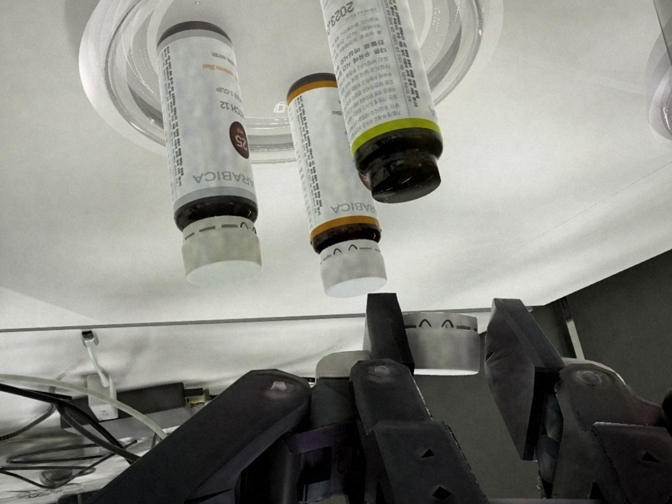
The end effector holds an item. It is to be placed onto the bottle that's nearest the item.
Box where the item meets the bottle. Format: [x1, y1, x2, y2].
[210, 70, 540, 400]
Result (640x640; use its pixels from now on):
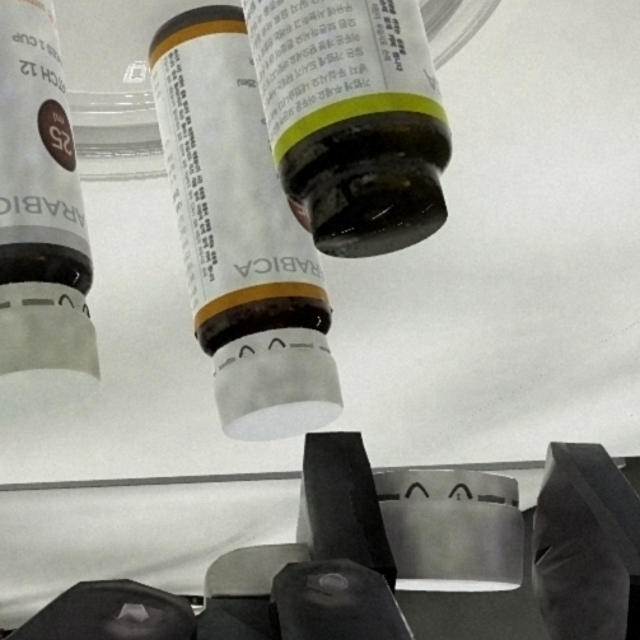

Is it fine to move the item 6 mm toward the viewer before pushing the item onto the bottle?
Not yet. Swing the item's back end 13 degrees to the right and 4 degrees toward the viewer, pivoting on its leading end. Then make that move, and slide it straight on.

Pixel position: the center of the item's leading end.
(436, 480)

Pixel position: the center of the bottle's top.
(380, 229)

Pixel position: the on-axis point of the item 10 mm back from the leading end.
(436, 558)

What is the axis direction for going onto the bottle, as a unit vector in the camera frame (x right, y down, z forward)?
[-0.18, -0.93, 0.33]

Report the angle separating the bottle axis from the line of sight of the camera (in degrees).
67

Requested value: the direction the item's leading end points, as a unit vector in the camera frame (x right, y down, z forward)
[0.03, -0.97, 0.22]

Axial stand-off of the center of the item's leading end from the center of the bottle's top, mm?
34 mm

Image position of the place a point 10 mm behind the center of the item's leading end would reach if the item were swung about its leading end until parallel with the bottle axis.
(454, 556)

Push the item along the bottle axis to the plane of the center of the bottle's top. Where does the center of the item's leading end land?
(382, 246)
